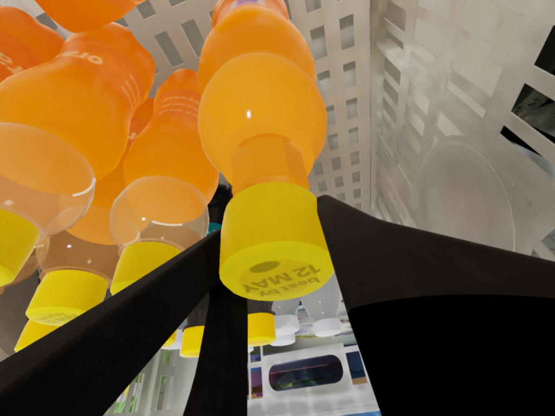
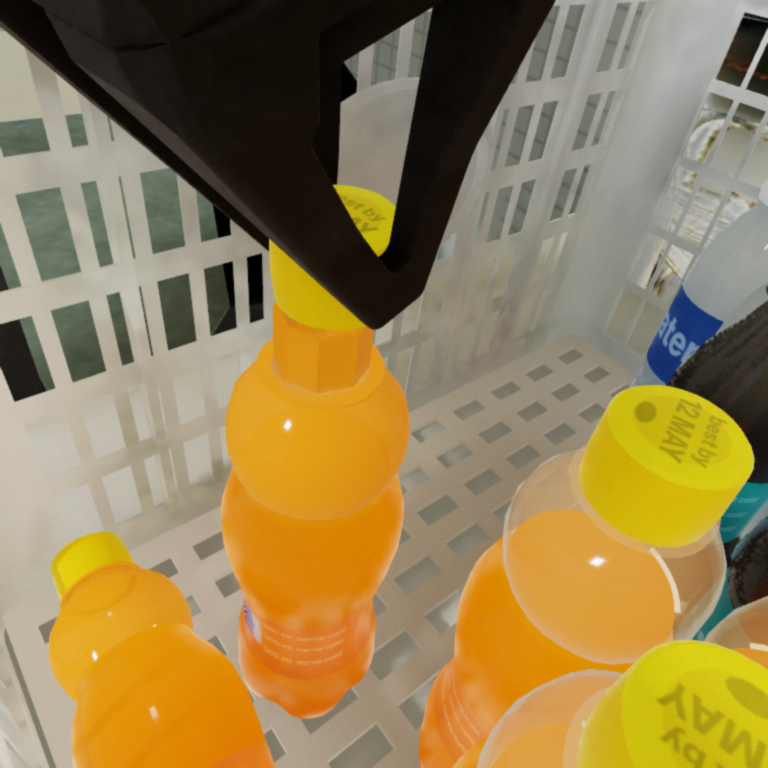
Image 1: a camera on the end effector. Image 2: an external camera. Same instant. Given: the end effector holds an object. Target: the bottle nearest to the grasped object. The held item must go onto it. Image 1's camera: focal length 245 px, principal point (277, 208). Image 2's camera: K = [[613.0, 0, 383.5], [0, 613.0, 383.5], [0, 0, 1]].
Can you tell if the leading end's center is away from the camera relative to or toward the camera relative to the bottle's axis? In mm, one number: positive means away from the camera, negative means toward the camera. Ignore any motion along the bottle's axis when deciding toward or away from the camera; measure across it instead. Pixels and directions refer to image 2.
+0.9
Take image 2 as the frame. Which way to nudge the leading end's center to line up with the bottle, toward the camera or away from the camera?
toward
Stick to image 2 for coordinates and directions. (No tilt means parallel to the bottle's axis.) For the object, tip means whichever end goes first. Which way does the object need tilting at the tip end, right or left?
Left
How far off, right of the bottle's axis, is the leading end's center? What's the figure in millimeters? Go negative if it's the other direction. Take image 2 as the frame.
+2.4
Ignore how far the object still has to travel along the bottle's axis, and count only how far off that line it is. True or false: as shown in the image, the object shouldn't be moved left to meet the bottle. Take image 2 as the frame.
False
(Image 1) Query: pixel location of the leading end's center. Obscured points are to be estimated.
(273, 217)
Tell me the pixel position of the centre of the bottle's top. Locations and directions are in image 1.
(271, 200)
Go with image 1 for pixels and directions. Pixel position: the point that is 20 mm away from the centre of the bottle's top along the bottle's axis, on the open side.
(278, 262)
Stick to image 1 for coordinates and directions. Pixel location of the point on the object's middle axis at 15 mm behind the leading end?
(277, 264)
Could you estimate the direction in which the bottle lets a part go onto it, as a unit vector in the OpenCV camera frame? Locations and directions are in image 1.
[-0.10, -0.77, 0.63]
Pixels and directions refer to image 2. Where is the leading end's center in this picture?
(336, 291)
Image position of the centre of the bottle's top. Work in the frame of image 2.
(324, 309)
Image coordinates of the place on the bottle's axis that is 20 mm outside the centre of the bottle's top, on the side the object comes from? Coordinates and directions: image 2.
(329, 229)
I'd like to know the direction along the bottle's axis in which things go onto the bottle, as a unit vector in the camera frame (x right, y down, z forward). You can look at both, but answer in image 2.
[-0.11, 0.74, 0.66]
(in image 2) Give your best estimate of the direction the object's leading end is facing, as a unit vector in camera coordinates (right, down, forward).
[-0.06, 0.72, 0.69]
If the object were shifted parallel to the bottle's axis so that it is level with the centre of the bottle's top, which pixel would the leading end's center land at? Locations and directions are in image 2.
(335, 308)
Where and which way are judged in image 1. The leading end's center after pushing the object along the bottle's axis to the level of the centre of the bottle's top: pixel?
(271, 205)
